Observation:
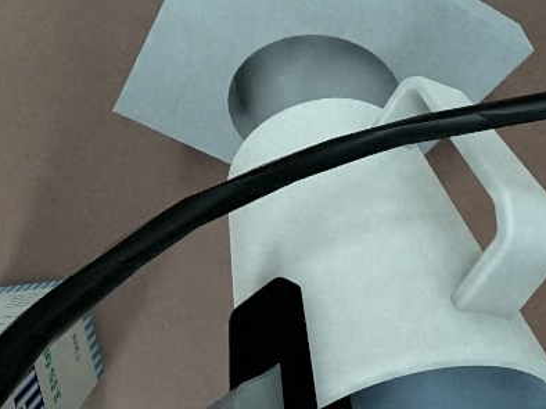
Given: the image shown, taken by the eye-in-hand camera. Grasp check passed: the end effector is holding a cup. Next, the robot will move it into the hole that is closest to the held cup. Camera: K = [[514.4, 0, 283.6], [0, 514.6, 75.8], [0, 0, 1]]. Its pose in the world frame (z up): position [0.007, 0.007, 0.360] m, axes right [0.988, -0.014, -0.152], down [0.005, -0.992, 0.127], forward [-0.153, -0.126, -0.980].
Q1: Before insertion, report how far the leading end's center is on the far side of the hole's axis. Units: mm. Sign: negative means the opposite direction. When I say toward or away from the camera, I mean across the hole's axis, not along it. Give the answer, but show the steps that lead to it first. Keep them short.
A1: Leading end at [322, 174], hole at [314, 109]
Gap along the axis ≈ 32.9 mm
Pushed straight in, it lands at [324, 122]
Its miss has a component of 12.1 px away from the camera
Scale that way ≈ 1.66 px/mm
Offset = 12.1 / 1.66 = 7.3 mm
=> 7.3
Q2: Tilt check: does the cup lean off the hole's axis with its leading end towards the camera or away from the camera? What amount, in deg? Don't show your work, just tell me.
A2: away, 4 degrees
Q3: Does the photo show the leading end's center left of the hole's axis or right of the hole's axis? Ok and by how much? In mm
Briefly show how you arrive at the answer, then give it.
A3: Leading end at [322, 174], hole at [314, 109]
Gap along the axis ≈ 32.9 mm
Pushed straight in, it lands at [324, 122]
Its miss has a component of 10.6 px right
Scale that way ≈ 2.17 px/mm
Offset = 10.6 / 2.17 = 4.9 mm
=> right, 4.9 mm
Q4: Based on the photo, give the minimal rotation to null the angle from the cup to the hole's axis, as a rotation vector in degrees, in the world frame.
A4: [3, -12, -7]
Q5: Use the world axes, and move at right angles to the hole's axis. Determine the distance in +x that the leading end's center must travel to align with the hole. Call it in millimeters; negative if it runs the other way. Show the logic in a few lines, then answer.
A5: Move right ≈ -4.9 mm, along [1.00, -0.05, -0.07]
Move away from the camera ≈ -7.3 mm, along [-0.08, -0.88, -0.47]
x: -4.9 × 1.0 + -7.3 × -0.08 = -4.3 mm
=> -4.3
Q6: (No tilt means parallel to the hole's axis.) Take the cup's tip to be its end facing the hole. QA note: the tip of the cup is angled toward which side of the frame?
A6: Left
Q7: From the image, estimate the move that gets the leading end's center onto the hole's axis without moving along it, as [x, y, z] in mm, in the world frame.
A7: [-4.3, 6.7, 3.8]
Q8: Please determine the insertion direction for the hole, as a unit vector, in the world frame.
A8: [-0.04, 0.47, -0.88]
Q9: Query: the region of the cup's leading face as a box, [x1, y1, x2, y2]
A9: [228, 96, 411, 239]
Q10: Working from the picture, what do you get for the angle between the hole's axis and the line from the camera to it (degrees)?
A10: 39 degrees
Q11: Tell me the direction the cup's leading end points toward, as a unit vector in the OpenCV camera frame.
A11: [-0.15, -0.51, 0.85]
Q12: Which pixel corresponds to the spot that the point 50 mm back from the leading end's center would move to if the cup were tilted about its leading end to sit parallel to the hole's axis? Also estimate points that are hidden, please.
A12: [318, 283]
